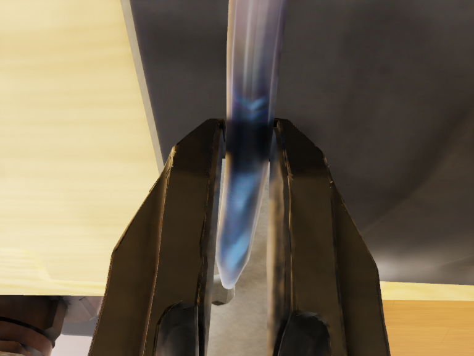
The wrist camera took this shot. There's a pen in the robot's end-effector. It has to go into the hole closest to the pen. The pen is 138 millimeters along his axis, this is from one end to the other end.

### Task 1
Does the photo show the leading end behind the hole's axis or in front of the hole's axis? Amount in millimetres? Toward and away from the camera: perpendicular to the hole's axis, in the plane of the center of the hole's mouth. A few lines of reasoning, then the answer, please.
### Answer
Leading end at (228, 283), hole at (218, 289)
Gap along the axis ≈ 4.3 mm
Pushed straight in, it lands at (227, 289)
Its miss has a component of 1.2 px away from the viewer
Scale that way ≈ 2.89 px/mm
Offset = 1.2 / 2.89 = 0.4 mm
Answer: 0.4 mm behind

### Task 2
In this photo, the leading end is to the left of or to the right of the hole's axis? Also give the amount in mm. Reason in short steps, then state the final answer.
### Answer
Leading end at (228, 283), hole at (218, 289)
Gap along the axis ≈ 4.3 mm
Pushed straight in, it lands at (227, 289)
Its miss has a component of 9.1 px to the right
Scale that way ≈ 3.12 px/mm
Offset = 9.1 / 3.12 = 2.9 mm
Answer: 2.9 mm right

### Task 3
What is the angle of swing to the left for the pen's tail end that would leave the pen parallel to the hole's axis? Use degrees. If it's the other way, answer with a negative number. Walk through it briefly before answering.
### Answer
Leading end at (228, 283)
50 mm back along its center line: (237, 192)
If it were straight, that would be at (239, 193)
The difference has a component of 1.7 px to the left
At about 4.15 px/mm, that's 1.7 / 4.15 = 0.4 mm
Its tail end leans asin(0.4 / 50) = 0° that way
Answer: 0

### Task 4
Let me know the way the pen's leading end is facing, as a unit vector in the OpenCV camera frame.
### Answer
[-0.06, 0.59, 0.80]

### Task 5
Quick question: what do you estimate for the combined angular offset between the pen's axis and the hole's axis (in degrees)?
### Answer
0

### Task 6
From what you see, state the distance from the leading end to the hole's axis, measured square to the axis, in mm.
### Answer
3.0
